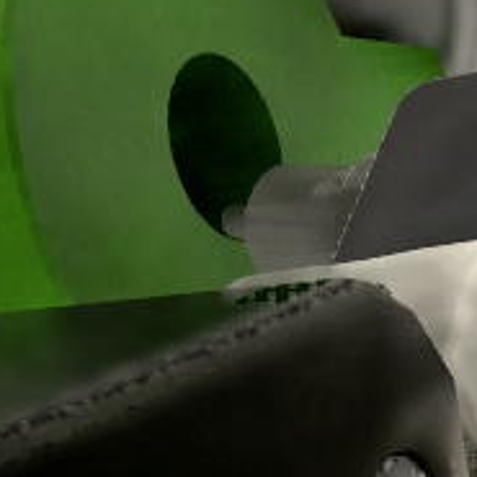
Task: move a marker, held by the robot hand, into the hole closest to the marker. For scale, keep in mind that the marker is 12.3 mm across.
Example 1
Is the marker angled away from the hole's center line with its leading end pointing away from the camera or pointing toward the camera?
Away
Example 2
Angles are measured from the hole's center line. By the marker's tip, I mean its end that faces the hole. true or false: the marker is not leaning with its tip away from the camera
false
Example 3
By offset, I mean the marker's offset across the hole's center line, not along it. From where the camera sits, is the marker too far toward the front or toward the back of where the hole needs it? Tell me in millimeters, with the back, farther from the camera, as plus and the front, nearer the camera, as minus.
-8 mm
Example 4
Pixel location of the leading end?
(225, 221)
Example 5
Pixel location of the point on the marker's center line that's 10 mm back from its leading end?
(317, 226)
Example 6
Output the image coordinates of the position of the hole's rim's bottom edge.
(252, 240)
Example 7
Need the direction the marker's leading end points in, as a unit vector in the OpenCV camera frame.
[-0.73, -0.07, 0.68]
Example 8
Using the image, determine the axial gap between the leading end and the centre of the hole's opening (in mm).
3
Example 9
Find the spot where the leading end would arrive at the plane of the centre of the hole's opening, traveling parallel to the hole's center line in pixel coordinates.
(194, 228)
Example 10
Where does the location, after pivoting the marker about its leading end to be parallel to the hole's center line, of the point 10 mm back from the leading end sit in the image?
(326, 197)
